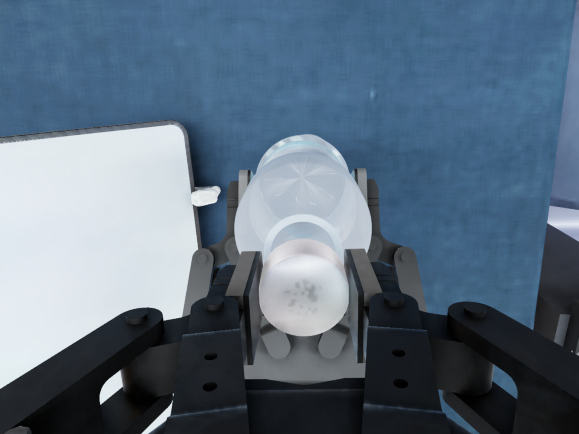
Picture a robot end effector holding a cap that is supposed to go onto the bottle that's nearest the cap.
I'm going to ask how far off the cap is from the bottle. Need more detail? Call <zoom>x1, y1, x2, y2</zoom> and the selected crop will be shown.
<zoom>210, 190, 380, 360</zoom>
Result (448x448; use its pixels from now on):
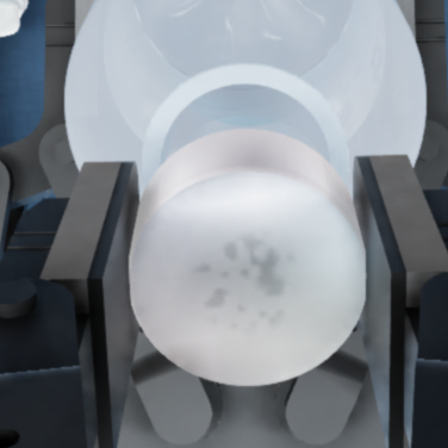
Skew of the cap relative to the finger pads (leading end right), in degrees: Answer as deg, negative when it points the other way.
0
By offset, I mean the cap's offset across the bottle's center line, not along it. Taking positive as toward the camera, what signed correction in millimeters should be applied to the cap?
+2.8 mm
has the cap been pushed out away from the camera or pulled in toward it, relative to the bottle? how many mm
pushed out away from the camera, 2.8 mm
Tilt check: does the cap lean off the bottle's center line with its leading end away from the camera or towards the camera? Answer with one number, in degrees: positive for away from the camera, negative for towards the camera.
0
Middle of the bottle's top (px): (244, 164)
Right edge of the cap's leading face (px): (357, 231)
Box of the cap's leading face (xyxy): [135, 128, 356, 331]
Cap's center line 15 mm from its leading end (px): (247, 283)
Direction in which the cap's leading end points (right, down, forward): [0.02, -0.29, 0.96]
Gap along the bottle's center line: 17.9 mm
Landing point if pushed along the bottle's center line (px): (245, 181)
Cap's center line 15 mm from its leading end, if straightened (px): (246, 284)
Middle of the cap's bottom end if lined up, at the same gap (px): (245, 213)
